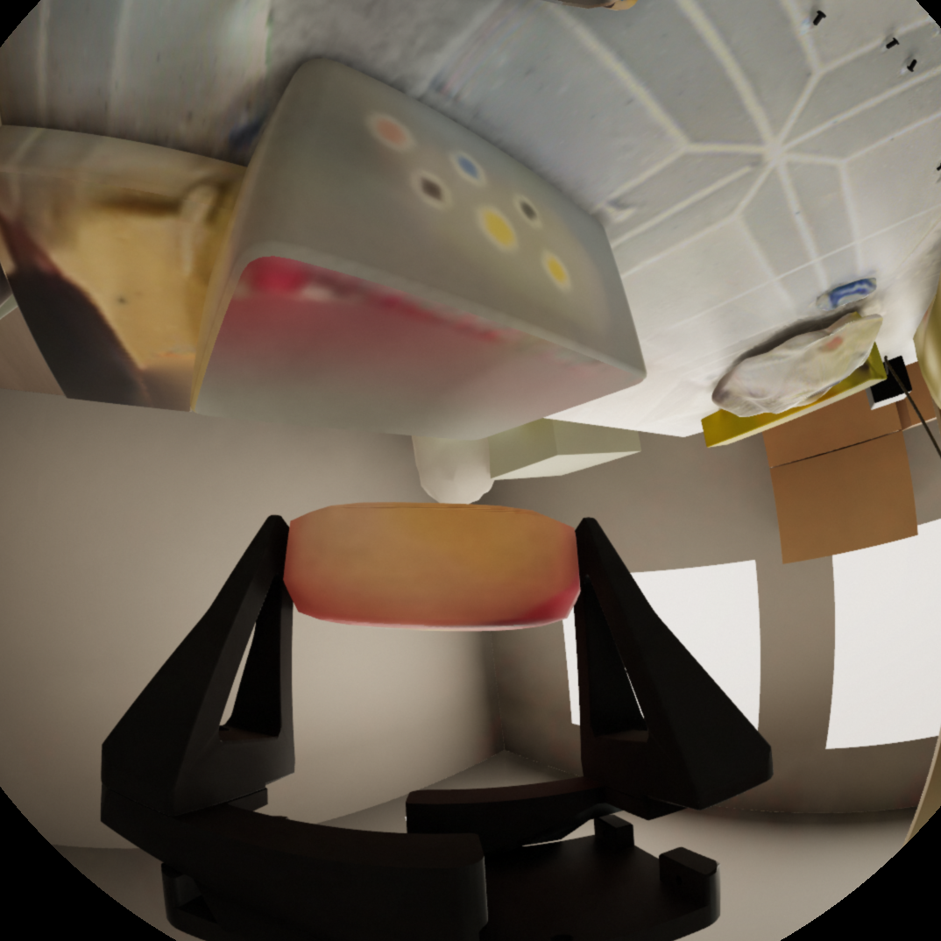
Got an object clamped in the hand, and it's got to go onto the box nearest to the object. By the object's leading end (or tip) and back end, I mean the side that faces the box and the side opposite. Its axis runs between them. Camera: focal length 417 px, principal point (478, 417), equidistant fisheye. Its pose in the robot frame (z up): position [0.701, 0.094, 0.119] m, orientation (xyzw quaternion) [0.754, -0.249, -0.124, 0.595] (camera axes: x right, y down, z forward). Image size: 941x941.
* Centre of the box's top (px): (421, 394)
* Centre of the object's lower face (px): (435, 557)
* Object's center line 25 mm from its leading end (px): (434, 621)
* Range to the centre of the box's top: 13.8 cm
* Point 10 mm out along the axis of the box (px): (423, 423)
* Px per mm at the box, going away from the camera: 1.0
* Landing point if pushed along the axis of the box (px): (423, 421)
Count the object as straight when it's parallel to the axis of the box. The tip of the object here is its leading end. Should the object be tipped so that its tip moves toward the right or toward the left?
Its tip should move toward the left.
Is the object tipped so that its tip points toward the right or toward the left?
Its tip points toward the right.
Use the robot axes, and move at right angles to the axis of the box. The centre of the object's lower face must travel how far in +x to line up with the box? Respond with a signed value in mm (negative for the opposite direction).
21
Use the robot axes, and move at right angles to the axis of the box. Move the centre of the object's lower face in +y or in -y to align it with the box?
+y
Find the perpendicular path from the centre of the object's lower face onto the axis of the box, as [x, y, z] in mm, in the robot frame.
[20.6, 26.5, 0.0]
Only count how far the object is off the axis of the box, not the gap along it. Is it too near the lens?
No
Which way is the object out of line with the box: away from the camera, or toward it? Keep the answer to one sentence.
It is out of line away from the camera.
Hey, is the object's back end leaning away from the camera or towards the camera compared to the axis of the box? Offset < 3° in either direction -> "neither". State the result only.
Towards
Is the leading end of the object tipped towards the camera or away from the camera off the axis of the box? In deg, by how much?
Away, 14.2°
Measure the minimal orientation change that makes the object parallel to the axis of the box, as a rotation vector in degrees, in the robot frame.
[15, -3, 0]
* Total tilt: 15.8°
